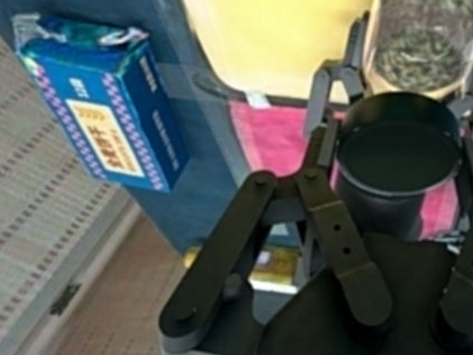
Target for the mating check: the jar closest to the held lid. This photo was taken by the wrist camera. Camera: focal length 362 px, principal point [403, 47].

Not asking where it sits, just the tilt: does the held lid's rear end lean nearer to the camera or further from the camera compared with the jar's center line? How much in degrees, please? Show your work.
If it were straight, the held lid would be seen about 53° from end-on
It's seen about 51° from end-on
Its rear end leans 53 - 51 = 2° nearer to the camera, so its leading end points further from the camera
Answer: nearer, 2°
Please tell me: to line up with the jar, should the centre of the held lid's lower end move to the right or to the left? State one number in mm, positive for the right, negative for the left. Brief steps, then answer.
Leading end at [399, 133], jar at [416, 75]
Gap along the axis ≈ 39.5 mm
Pushed straight on, it lands at [407, 81]
Its miss has a component of 8.2 px to the left
Scale that way ≈ 1.61 px/mm
Offset = 8.2 / 1.61 = 5.1 mm
Answer: 5.1
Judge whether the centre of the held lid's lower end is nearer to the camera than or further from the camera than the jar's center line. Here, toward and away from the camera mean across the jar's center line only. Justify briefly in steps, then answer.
Leading end at [399, 133], jar at [416, 75]
Gap along the axis ≈ 39.5 mm
Pushed straight on, it lands at [407, 81]
Its miss has a component of 7.5 px further from the camera
Scale that way ≈ 1.15 px/mm
Offset = 7.5 / 1.15 = 6.5 mm
Answer: further
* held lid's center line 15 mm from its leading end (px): [399, 156]
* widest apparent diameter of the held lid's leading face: 120 px
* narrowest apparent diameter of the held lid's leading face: 78 px
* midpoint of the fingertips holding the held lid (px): [398, 141]
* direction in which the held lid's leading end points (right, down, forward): [0.01, -0.60, 0.80]
